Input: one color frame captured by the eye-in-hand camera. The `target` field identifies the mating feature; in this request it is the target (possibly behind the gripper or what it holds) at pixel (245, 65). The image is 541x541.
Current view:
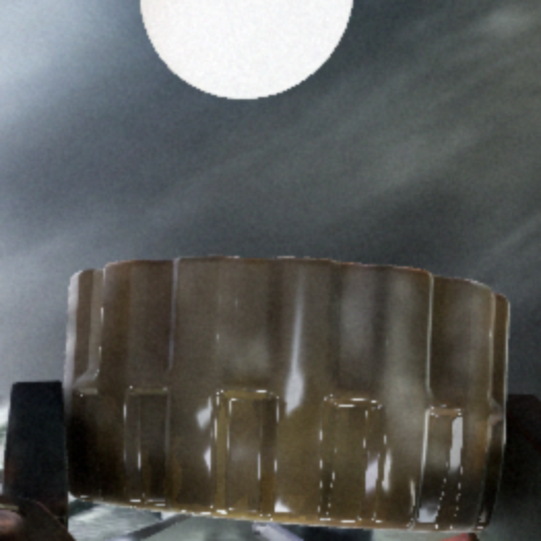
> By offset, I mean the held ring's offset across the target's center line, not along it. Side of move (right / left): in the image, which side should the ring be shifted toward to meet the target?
Left
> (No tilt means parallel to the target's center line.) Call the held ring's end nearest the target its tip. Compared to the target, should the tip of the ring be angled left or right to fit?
Left.
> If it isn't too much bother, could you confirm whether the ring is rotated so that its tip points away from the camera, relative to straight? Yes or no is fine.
No
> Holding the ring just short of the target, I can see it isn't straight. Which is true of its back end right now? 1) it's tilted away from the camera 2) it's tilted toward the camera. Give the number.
1
